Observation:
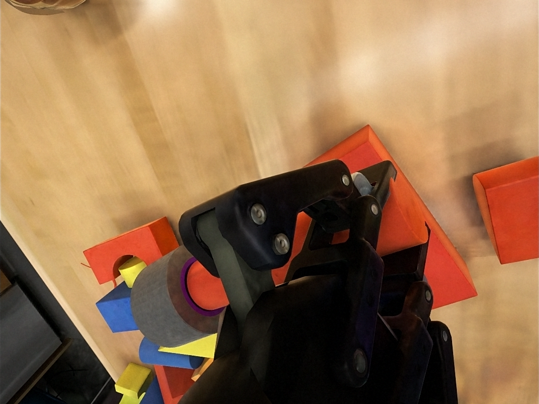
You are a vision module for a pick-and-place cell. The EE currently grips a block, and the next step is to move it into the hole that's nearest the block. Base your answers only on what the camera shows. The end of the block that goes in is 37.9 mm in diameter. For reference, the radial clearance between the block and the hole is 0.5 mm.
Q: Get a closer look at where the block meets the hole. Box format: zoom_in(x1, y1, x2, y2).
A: zoom_in(80, 90, 360, 370)
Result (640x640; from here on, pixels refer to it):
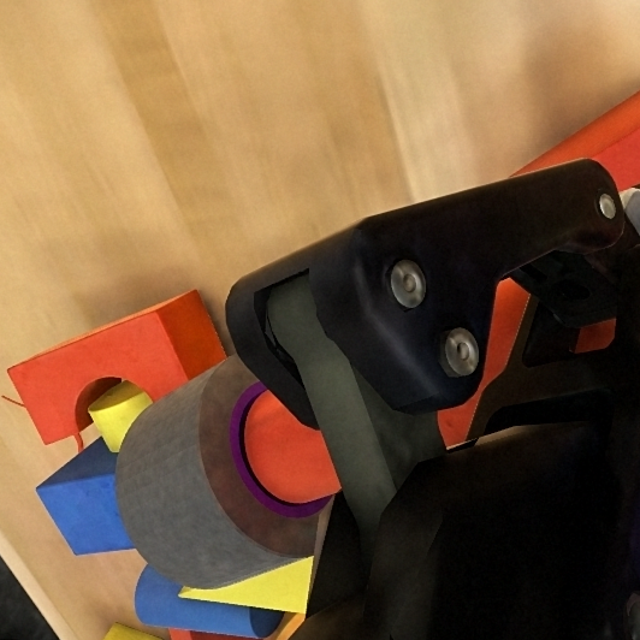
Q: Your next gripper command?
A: Tilt the block's rear end 2.9° toward the top of the picture and 3.7° away from the viewer, pivoting on its leading end. Then push it straight in.
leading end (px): (292, 443)
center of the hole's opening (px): (288, 445)
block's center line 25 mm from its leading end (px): (345, 422)
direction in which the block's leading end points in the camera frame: [-0.74, 0.38, 0.55]
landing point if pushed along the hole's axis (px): (287, 445)
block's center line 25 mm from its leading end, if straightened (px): (347, 417)
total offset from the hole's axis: 0.3 mm
